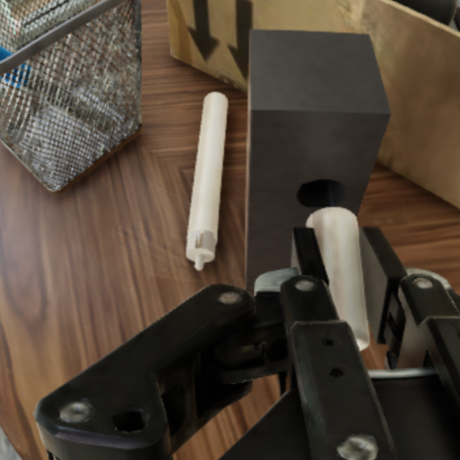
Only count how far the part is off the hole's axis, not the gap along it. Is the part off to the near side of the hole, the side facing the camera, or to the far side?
near

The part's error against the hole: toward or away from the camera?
Toward

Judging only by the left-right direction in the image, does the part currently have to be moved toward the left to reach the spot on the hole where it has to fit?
Yes
